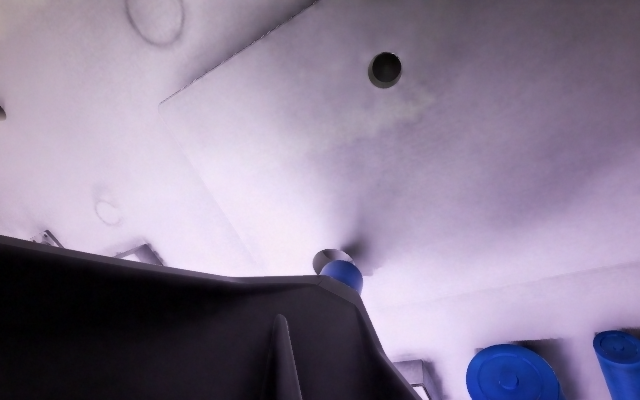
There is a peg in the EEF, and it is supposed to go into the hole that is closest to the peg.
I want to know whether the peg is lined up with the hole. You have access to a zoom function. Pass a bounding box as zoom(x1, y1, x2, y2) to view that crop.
zoom(280, 190, 410, 320)
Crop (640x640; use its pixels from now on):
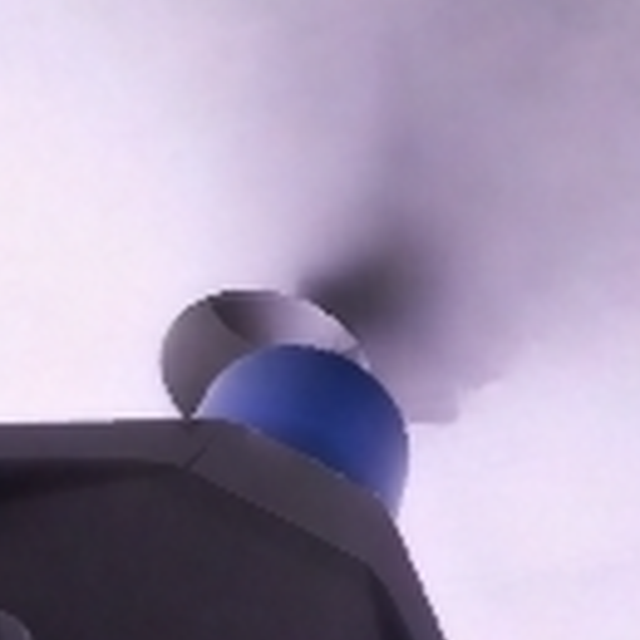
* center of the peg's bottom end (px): (303,444)
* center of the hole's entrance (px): (263,378)
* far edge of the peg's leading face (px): (275,537)
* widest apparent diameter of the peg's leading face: 219 px
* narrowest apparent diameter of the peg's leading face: 194 px
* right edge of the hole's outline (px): (367,409)
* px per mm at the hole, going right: 12.6
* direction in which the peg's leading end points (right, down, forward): [0.24, -0.18, 0.95]
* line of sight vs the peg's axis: 27°
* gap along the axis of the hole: 8 mm
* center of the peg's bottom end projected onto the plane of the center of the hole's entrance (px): (318,379)

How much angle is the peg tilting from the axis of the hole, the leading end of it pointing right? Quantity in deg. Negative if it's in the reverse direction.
4

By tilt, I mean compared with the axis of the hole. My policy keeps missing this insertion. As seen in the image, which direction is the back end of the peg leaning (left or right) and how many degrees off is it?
Left, 4 degrees

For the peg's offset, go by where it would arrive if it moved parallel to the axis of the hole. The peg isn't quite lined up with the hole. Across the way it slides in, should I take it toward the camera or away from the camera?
away

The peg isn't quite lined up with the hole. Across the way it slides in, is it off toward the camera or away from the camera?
toward

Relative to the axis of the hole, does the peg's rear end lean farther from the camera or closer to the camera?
closer

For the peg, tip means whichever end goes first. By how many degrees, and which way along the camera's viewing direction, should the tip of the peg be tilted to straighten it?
16° toward the camera
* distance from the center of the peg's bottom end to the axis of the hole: 4 mm
